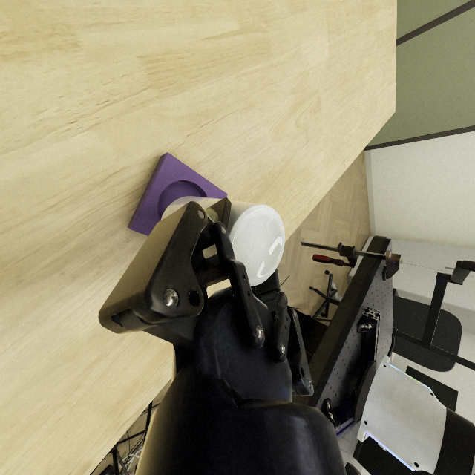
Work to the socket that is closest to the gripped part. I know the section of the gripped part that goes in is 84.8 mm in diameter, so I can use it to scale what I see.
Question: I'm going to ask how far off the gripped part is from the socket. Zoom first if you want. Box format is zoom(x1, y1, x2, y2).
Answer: zoom(110, 100, 330, 320)
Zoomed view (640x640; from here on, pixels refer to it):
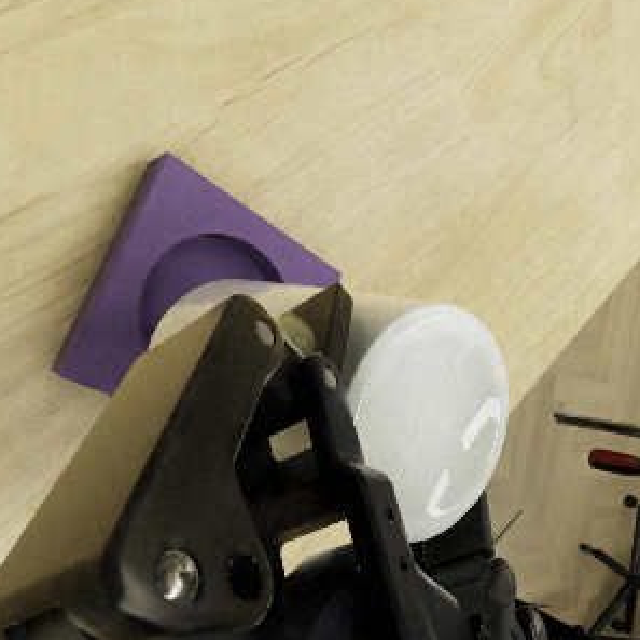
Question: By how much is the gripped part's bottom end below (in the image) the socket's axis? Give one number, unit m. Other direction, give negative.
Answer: +0.026
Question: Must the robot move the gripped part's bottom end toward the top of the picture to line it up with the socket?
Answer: yes
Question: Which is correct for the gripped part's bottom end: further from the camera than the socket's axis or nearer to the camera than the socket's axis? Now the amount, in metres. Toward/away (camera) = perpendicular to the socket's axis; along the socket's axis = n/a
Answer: nearer, 0.008 m
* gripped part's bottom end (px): [237, 372]
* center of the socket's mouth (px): [221, 316]
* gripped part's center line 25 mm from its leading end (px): [263, 379]
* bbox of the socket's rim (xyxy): [138, 233, 290, 395]
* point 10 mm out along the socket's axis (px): [229, 317]
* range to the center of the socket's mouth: 30.0 cm
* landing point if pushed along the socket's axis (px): [198, 361]
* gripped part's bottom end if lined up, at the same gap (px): [263, 321]
